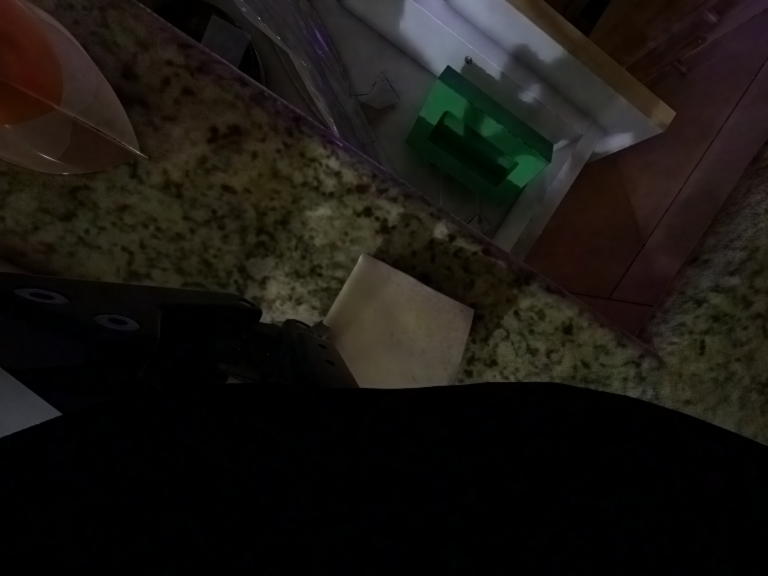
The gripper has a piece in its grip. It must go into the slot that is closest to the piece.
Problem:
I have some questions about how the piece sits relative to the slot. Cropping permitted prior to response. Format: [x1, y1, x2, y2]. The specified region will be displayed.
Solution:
[200, 80, 590, 470]
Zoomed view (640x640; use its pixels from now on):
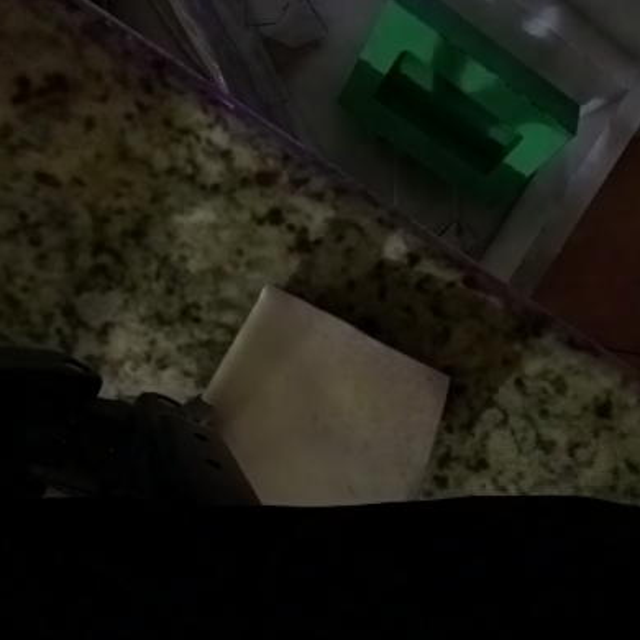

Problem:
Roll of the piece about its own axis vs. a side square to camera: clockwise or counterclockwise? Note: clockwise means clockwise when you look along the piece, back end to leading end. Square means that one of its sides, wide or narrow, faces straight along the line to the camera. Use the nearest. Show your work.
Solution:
Across its leading end, its midline runs from x=262, y=299 to x=436, y=386
Square to the camera, that would run from x=260, y=306 to x=442, y=381
So it's rolled about 7° clockwise
So: clockwise

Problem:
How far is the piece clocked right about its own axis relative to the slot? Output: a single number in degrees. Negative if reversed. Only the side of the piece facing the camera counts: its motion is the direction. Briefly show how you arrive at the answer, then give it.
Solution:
Across its leading end, its midline runs from x=262, y=299 to x=436, y=386
Matched to the slot, that would run from x=265, y=291 to x=429, y=391
So it's rolled about 8° left
So: -8

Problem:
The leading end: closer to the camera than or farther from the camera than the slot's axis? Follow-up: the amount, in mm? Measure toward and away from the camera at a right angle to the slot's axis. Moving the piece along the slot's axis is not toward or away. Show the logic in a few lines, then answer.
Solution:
Leading end at x=349, y=343, slot at x=447, y=116
Gap along the axis ≈ 150.1 mm
Pushed straight in, it lands at x=444, y=123
Its miss has a component of 7.9 px farther from the camera
Scale that way ≈ 1.93 px/mm
Offset = 7.9 / 1.93 = 4.1 mm
So: farther, 4.1 mm
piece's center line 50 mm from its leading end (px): x=295, y=471
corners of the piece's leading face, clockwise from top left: x=267, y=280, x=453, y=373, x=421, y=398, x=256, y=315
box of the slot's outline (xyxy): [372, 46, 526, 177]
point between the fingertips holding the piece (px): x=291, y=471
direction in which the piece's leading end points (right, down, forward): [0.38, -0.76, 0.53]
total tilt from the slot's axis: 1°
